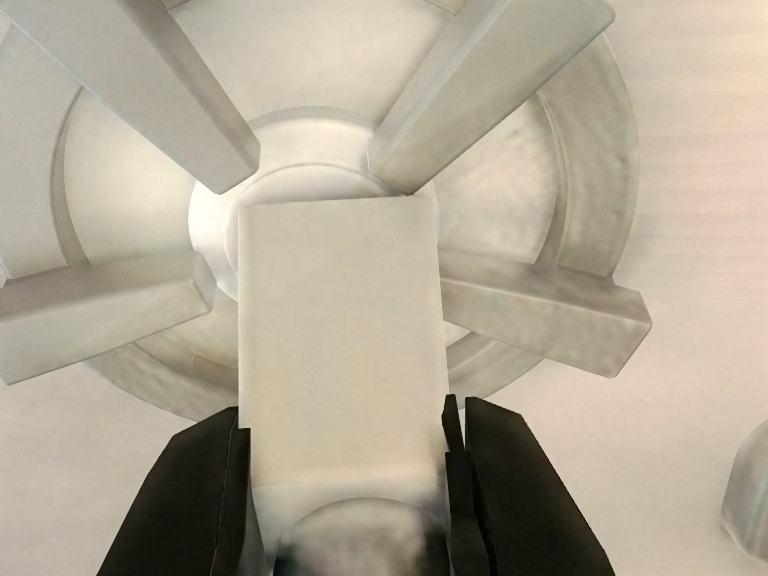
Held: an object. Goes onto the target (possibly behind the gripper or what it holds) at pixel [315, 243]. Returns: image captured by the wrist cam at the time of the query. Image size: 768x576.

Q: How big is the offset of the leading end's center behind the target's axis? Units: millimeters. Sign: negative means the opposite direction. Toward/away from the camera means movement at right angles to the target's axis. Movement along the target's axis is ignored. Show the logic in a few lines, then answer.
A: Leading end at (340, 270), target at (315, 243)
Gap along the axis ≈ 8.8 mm
Pushed straight on, it lands at (339, 242)
Its miss has a component of 1.4 px toward the viewer
Scale that way ≈ 4.06 px/mm
Offset = 1.4 / 4.06 = 0.3 mm
=> -0.3
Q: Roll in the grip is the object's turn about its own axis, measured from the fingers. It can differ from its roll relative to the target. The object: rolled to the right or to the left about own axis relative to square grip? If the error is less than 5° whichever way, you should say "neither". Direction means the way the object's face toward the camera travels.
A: neither
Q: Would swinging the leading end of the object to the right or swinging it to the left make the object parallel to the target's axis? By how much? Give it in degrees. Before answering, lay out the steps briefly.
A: Leading end at (340, 270)
50 mm back along its center line: (350, 496)
If it were straight, that would be at (345, 481)
The difference has a component of 5.0 px to the right
At about 6.73 px/mm, that's 5.0 / 6.73 = 0.7 mm
Its rear end leans asin(0.7 / 50) = 1° that way, so its leading end points to the left
=> 1° right
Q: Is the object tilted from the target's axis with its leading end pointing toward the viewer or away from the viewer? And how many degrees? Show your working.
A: If it were straight, the object would be seen about 39° from end-on
It's seen about 43° from end-on
Its rear end leans 43 - 39 = 4° away from the viewer, so its leading end points toward the viewer
=> 4° toward
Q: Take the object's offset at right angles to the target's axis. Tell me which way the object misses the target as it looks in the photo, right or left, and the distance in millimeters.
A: Right, 4.8 millimeters
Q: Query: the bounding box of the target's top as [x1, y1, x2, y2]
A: [224, 165, 406, 311]
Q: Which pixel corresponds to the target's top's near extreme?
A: (313, 165)
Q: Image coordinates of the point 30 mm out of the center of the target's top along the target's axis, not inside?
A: (314, 348)
